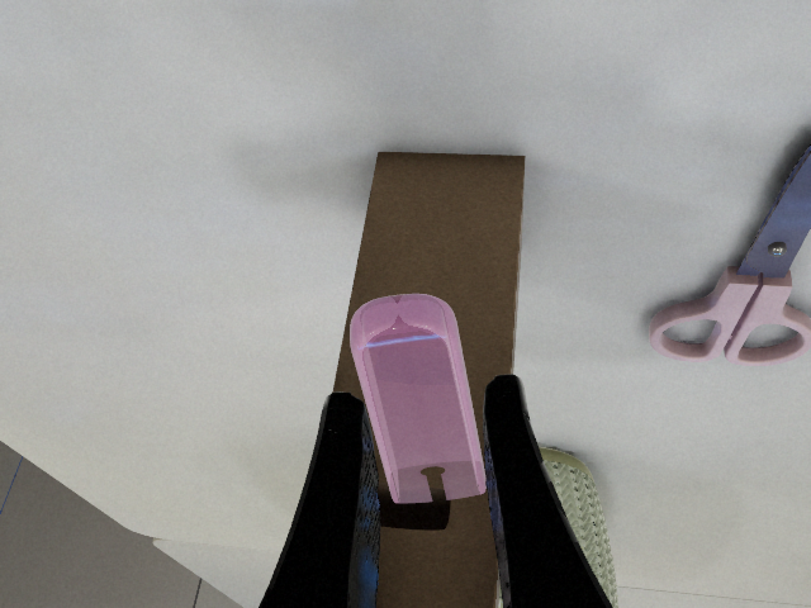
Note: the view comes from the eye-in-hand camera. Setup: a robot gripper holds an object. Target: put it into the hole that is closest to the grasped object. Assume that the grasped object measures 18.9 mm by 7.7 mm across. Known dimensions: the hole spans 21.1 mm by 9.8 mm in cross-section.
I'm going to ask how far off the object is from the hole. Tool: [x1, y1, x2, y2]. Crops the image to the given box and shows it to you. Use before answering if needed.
[250, 230, 590, 570]
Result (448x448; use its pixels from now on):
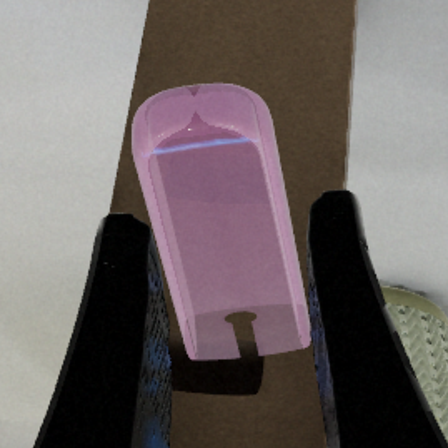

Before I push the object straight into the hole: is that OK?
No. Turn the object 11.6° clockwise, as seen from its rear end. Shift the object 8.5 mm left and 2.8 mm away from the camera. Then guide it straight in.

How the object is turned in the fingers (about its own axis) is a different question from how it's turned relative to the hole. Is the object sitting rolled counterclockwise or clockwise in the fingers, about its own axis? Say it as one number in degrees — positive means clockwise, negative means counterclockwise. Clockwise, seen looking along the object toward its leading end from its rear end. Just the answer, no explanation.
-2.6

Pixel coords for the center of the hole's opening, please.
(199, 363)

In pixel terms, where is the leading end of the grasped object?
(247, 331)

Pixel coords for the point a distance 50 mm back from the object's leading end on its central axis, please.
(215, 188)

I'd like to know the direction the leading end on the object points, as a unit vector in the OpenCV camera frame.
[0.10, 0.50, 0.86]

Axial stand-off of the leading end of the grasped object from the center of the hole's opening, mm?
16.3 mm

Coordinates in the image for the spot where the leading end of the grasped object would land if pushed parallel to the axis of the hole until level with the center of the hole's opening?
(253, 365)
